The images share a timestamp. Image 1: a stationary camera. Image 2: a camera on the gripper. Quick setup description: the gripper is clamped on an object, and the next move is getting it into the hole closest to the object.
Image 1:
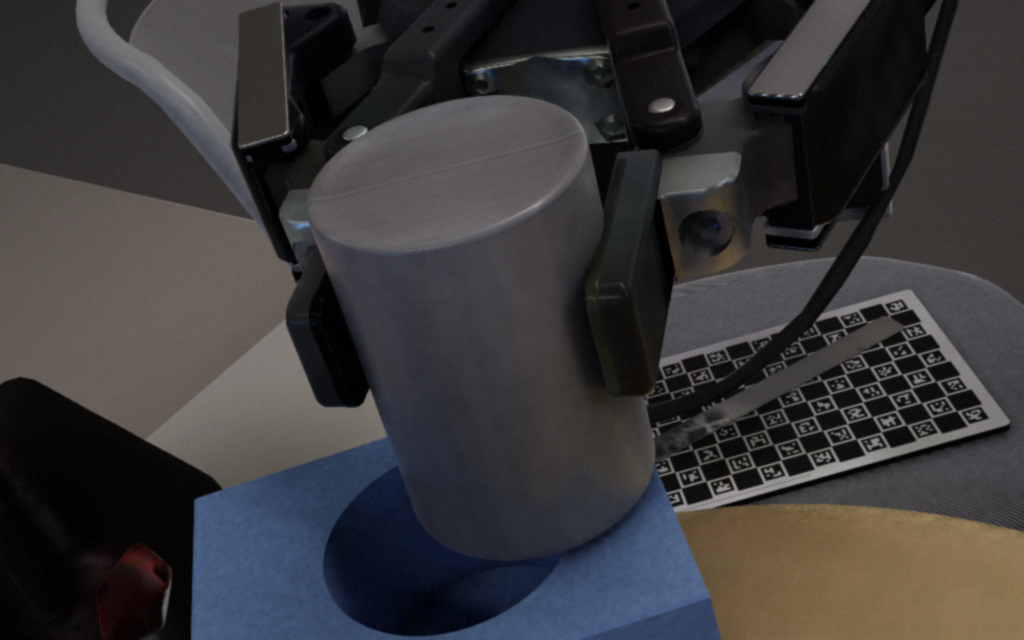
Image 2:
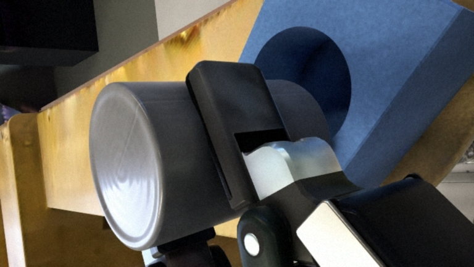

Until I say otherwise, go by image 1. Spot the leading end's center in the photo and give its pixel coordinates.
[532, 470]
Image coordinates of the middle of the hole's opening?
[447, 532]
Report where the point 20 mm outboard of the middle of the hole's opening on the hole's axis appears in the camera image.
[413, 446]
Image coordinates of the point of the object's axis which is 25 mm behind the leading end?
[499, 358]
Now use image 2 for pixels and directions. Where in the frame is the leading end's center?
[280, 138]
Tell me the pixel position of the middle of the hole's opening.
[293, 90]
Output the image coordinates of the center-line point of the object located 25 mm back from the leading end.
[229, 147]
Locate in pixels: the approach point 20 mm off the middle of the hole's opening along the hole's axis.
[255, 91]
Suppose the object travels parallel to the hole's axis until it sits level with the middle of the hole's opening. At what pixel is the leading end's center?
[284, 138]
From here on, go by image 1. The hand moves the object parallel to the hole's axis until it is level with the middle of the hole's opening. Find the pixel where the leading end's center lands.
[535, 478]
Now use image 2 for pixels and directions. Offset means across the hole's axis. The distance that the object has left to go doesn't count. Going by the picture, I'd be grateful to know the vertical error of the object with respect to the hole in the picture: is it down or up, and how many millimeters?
Down, 17.0 mm
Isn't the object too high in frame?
No
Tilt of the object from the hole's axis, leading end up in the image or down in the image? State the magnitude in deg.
1° up
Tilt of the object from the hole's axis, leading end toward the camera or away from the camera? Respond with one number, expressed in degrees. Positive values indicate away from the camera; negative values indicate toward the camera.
-1
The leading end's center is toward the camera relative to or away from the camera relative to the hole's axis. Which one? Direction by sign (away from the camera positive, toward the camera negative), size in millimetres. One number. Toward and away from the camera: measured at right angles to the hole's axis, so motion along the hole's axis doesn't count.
6.5
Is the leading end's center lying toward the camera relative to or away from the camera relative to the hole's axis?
Away
